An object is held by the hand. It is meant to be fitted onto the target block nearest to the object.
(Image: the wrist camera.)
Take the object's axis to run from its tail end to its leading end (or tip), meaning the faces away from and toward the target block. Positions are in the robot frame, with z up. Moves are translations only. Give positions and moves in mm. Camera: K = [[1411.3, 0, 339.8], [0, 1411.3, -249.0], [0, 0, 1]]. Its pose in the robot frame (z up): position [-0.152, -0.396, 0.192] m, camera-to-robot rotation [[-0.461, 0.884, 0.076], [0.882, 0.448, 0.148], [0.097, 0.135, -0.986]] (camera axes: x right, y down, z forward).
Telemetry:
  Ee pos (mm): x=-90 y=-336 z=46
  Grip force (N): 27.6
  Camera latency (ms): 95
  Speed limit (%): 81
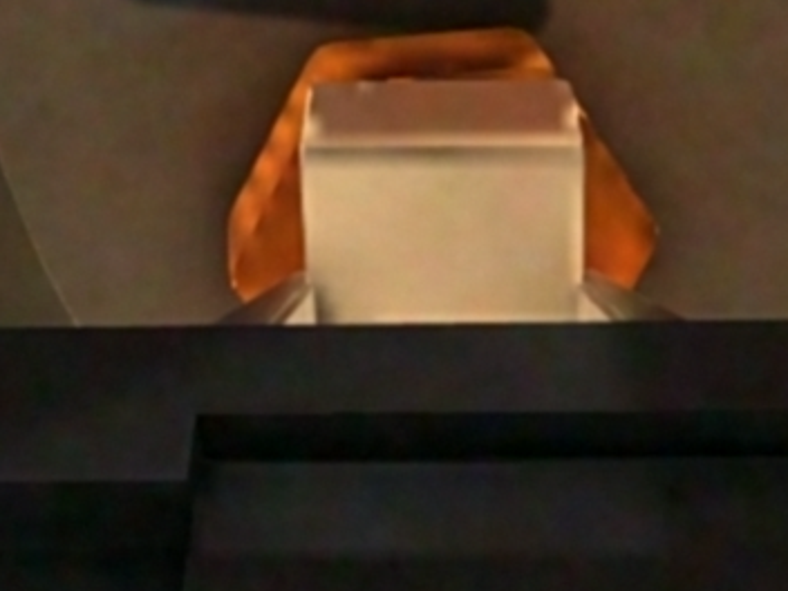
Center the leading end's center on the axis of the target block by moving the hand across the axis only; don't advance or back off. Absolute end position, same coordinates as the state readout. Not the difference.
x=-91 y=-334 z=46
